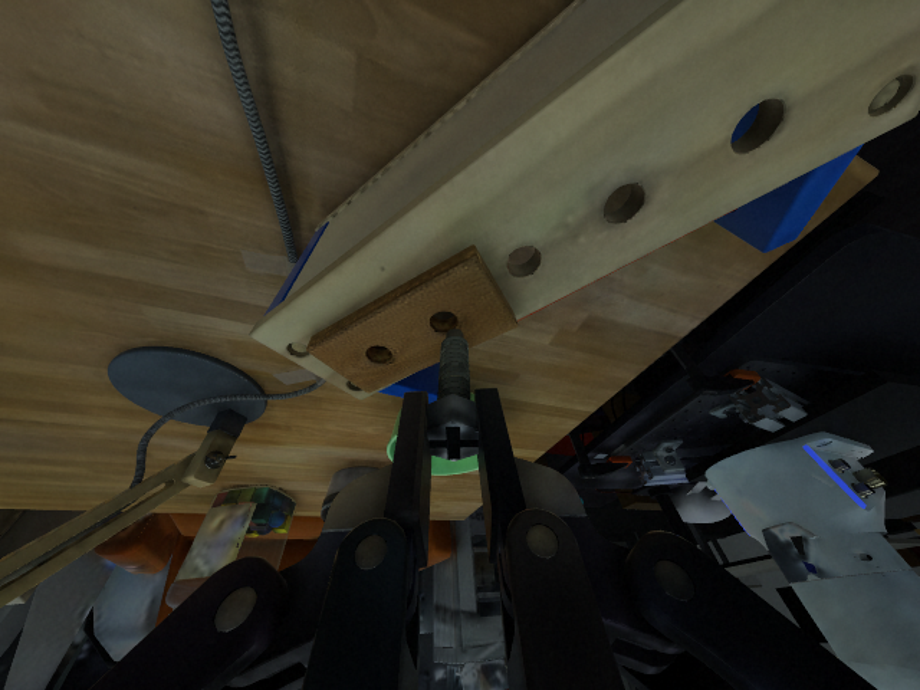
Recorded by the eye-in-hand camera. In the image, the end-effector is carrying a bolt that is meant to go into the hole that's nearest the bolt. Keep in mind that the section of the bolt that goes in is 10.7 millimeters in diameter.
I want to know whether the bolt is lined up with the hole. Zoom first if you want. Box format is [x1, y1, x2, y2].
[380, 300, 530, 450]
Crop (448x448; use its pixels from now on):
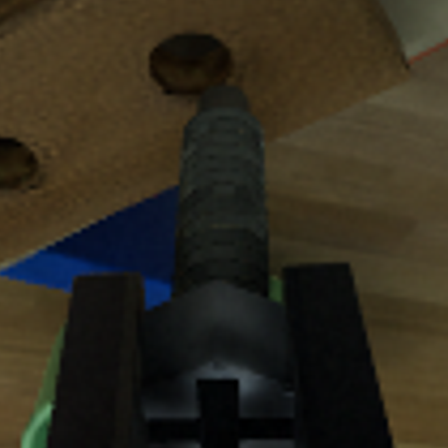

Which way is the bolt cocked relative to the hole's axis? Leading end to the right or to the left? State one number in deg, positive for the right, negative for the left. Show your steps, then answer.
Leading end at (223,103)
50 mm back along its center line: (219,418)
If it were straight, that would be at (250,447)
The difference has a component of 29.2 px to the left
At about 10.14 px/mm, that's 29.2 / 10.14 = 2.9 mm
Its back end leans asin(2.9 / 50) = 3° that way, so its leading end points to the right
Final answer: +3

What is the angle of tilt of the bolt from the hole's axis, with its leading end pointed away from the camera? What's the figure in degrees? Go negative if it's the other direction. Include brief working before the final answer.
If it were straight, the bolt would be seen about 43° from end-on
It's seen about 37° from end-on
Its back end leans 43 - 37 = 6° nearer to the camera, so its leading end points further from the camera
Final answer: +6

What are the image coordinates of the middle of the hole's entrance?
(191,66)

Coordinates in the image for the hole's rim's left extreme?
(149,69)

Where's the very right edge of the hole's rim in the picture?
(233,64)

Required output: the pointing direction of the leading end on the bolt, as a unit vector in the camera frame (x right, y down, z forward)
[-0.01, -0.63, 0.78]

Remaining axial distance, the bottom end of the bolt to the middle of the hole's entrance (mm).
7.9 mm

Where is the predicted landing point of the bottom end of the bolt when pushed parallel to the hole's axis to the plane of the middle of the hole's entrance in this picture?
(220,66)
